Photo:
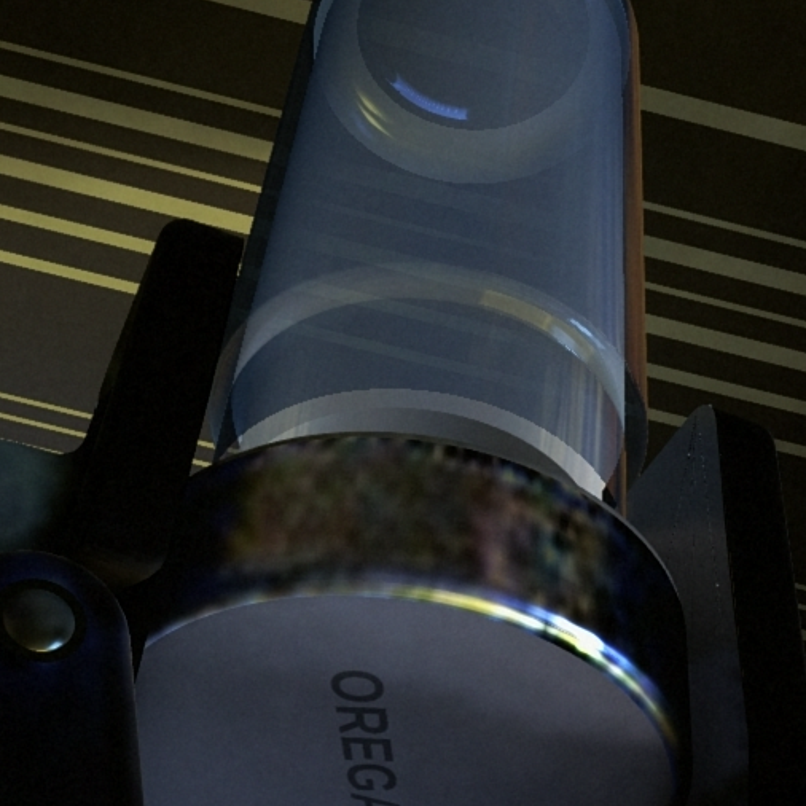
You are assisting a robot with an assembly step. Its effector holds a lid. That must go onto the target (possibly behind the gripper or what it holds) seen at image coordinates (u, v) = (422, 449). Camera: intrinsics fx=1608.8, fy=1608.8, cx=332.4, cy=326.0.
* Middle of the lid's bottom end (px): (397, 624)
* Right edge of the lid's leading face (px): (680, 660)
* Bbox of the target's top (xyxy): [208, 285, 640, 587]
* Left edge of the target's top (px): (208, 422)
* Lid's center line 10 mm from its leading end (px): (385, 732)
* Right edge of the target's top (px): (639, 477)
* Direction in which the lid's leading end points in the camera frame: [0.12, -0.67, 0.73]
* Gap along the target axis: 30.4 mm
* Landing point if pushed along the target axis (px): (429, 363)

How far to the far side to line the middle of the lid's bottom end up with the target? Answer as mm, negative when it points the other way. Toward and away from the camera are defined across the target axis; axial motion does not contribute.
+11.5

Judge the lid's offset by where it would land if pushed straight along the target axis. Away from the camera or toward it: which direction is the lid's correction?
Away from the camera.

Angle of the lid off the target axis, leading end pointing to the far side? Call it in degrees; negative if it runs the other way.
-0.7

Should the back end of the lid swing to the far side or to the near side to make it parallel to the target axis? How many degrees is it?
Near side, 0.7°

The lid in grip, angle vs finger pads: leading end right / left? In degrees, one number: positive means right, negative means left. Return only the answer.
+0.8

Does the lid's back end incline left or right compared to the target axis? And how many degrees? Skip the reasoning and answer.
Right, 0.4°
